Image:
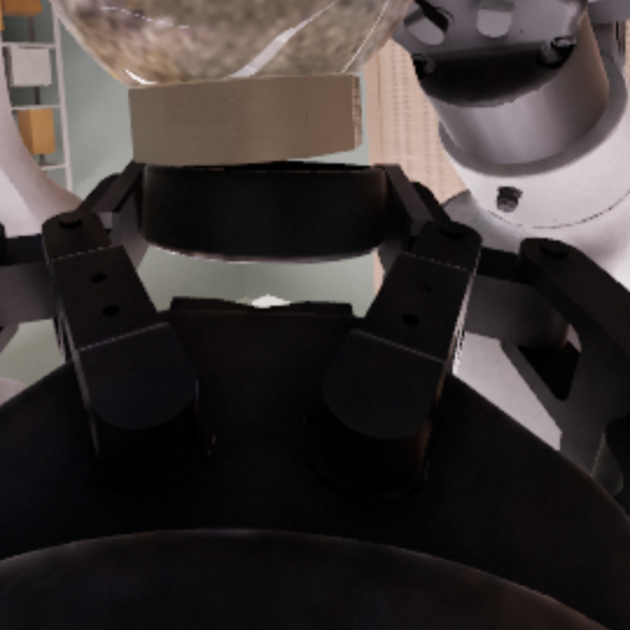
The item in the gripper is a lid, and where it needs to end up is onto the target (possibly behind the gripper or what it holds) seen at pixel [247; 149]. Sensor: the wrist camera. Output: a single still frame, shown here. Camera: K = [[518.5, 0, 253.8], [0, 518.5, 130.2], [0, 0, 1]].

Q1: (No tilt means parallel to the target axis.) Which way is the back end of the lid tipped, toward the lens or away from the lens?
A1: Toward the lens

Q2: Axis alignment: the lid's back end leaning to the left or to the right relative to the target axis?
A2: Left

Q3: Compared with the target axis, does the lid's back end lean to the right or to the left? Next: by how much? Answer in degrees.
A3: 5° left

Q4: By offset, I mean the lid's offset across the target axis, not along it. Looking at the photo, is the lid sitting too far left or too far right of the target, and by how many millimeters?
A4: Too far right, 4.2 mm

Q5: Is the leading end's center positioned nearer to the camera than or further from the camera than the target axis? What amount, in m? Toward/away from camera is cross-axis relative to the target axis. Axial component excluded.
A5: Unclear from this view: somewhere between 0.0060 m nearer and 0.0190 m further. A closer look or another angle would help.

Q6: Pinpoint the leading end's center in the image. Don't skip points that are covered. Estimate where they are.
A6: (264, 164)

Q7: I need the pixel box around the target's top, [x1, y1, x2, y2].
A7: [133, 138, 362, 165]

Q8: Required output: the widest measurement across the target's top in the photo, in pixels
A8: 229

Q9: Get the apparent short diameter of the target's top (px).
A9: 23

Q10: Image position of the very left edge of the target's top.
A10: (134, 156)

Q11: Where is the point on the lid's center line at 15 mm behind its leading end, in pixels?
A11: (263, 218)

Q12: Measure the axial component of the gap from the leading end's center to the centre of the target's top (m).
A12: 0.0053

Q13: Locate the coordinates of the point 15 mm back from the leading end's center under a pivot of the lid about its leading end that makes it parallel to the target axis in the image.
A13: (267, 217)

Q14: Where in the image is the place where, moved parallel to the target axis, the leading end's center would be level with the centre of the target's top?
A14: (263, 145)
